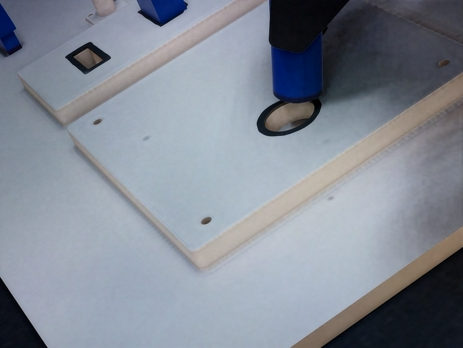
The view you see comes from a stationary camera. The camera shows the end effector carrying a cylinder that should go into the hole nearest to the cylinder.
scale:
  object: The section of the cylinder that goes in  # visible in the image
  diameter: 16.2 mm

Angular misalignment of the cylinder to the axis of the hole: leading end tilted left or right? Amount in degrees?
Left, 18°
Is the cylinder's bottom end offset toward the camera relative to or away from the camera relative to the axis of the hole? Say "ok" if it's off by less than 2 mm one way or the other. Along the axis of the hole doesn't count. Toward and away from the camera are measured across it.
Away
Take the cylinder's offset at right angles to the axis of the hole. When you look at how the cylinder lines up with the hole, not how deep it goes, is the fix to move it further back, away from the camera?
No
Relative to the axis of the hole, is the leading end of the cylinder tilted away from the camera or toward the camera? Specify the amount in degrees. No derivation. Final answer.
0°
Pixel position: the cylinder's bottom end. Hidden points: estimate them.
(297, 92)
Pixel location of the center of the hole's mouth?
(289, 114)
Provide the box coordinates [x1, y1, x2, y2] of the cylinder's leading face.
[272, 80, 323, 104]
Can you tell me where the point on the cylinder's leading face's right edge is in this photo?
(322, 88)
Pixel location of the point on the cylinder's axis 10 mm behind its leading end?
(297, 64)
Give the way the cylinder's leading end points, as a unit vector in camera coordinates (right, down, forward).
[0.06, 0.85, 0.53]
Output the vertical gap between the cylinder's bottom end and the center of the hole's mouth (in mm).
4 mm
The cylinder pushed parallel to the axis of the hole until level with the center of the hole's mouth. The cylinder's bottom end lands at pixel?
(302, 103)
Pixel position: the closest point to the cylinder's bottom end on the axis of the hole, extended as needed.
(284, 103)
